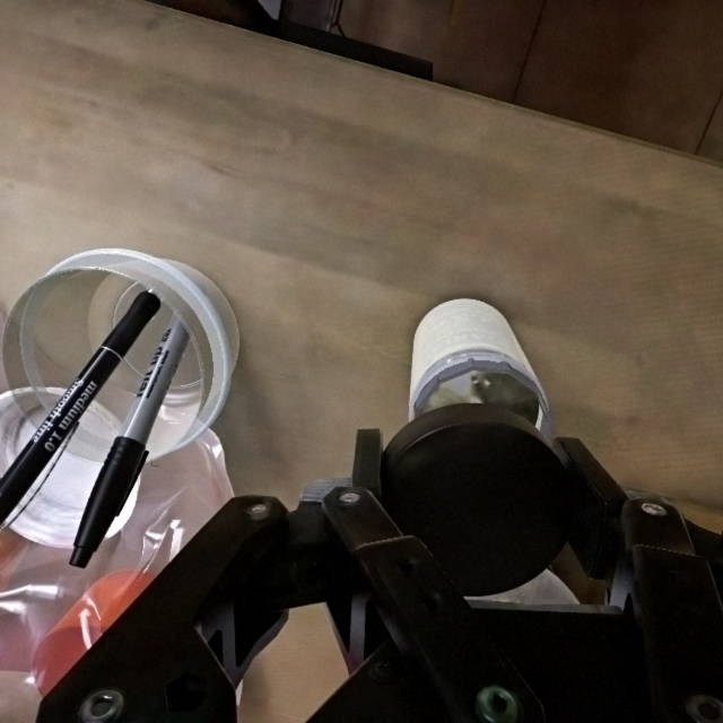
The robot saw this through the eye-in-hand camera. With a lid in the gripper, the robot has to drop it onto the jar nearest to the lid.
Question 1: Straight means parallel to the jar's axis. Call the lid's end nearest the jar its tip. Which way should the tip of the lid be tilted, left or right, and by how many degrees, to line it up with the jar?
Right, 4 degrees
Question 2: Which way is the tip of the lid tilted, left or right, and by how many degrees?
Left, 4 degrees
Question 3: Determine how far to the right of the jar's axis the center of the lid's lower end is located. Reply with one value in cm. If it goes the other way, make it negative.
-0.8
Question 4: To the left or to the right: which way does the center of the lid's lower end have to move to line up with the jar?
Right
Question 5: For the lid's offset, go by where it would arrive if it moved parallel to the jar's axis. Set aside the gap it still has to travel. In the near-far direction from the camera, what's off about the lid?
It's too far from the camera.
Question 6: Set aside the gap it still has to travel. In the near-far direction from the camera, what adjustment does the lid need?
Move it nearer the camera.
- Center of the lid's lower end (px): [467, 488]
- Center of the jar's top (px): [482, 432]
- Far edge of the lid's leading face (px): [485, 566]
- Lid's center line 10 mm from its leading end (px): [473, 507]
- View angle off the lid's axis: 30 deg
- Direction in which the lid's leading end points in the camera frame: [0.02, -0.28, 0.96]
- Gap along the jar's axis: 3.2 cm
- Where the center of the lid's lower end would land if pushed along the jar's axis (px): [458, 440]
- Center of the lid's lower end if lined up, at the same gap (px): [495, 480]
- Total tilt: 4 deg
